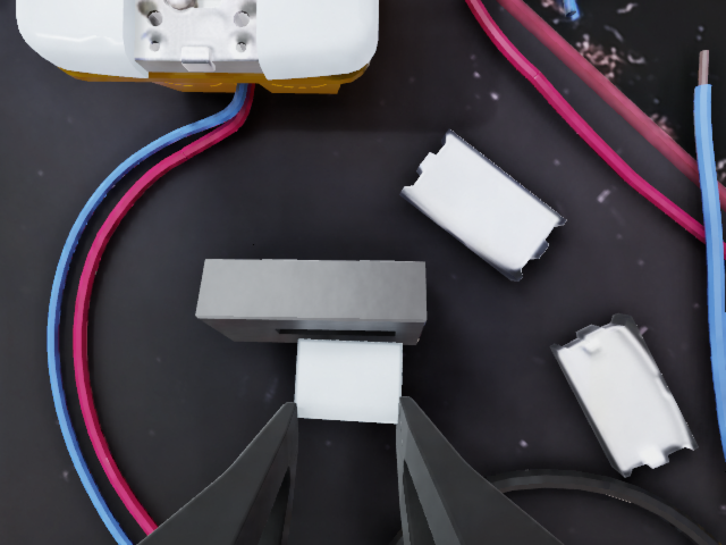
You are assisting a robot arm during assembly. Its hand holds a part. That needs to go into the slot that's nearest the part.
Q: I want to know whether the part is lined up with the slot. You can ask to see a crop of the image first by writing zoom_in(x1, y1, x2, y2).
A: zoom_in(180, 240, 440, 500)
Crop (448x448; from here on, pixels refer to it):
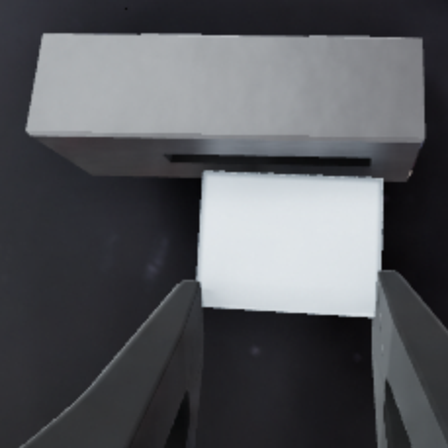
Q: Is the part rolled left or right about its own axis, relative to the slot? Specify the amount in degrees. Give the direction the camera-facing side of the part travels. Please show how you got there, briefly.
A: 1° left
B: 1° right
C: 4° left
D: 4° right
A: Across its leading end, its midline runs from (205, 171) to (383, 178)
Matched to the slot, that would run from (203, 171) to (383, 178)
So it's rolled about 4° left
Final answer: C
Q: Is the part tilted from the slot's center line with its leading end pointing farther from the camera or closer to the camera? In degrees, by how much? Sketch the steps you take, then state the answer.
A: If it were straight, the part would be seen about 78° from end-on
It's seen about 91° from end-on
Its rear end leans 91 - 78 = 13° farther from the camera, so its leading end points closer to the camera
Final answer: 13° closer
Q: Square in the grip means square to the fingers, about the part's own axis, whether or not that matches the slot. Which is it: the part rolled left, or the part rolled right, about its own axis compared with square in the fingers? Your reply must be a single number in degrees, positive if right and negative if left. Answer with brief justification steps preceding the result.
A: Across its leading end, its midline runs from (205, 171) to (383, 178)
Square in the fingers, that would run from (202, 171) to (382, 178)
So it's rolled about 8° left
Final answer: -8
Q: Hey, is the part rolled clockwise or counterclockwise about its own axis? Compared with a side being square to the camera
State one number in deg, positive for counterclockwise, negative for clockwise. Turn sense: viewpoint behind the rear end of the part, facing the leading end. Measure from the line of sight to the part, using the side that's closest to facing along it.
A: 8
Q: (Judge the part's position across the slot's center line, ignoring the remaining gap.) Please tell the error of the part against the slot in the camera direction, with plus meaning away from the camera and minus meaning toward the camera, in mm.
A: +2.2 mm
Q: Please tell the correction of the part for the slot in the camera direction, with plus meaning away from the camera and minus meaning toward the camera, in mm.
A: -2.2 mm
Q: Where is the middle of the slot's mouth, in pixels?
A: (268, 160)
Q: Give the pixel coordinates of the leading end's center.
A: (292, 174)
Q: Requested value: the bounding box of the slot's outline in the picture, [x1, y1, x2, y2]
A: [161, 153, 372, 166]
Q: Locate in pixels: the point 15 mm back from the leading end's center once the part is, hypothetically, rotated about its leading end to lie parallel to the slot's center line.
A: (288, 277)
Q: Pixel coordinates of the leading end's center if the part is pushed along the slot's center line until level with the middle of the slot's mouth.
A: (293, 164)
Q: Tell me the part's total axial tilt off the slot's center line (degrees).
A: 13
